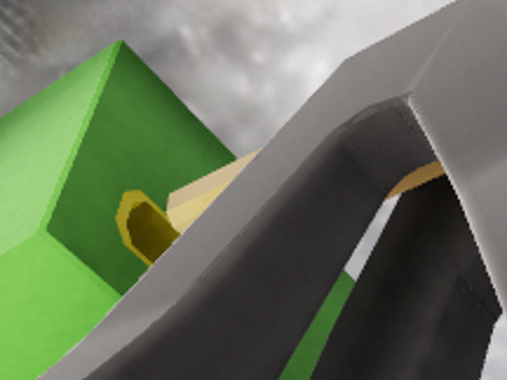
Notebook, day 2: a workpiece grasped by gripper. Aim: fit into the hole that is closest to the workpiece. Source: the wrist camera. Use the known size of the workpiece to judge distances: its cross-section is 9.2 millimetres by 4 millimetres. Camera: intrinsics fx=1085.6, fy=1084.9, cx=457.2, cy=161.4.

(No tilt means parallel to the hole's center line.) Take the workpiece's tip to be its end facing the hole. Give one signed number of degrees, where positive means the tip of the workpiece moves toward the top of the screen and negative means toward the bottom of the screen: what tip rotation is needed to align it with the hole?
-3.8
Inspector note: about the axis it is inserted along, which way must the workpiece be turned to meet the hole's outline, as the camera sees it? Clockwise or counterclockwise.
clockwise
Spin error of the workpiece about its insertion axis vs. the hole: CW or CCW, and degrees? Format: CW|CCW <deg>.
CCW 9.3
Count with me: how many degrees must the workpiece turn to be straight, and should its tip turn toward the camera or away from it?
4.8 degrees, toward the camera.
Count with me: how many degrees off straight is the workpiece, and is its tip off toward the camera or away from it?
4.8 degrees, away from the camera.
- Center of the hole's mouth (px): (174, 254)
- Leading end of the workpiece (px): (204, 231)
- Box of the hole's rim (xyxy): [125, 201, 218, 307]
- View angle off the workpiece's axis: 55.7°
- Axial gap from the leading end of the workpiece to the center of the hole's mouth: 3.5 mm
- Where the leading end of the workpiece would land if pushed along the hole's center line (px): (173, 249)
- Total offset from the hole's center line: 0.5 mm
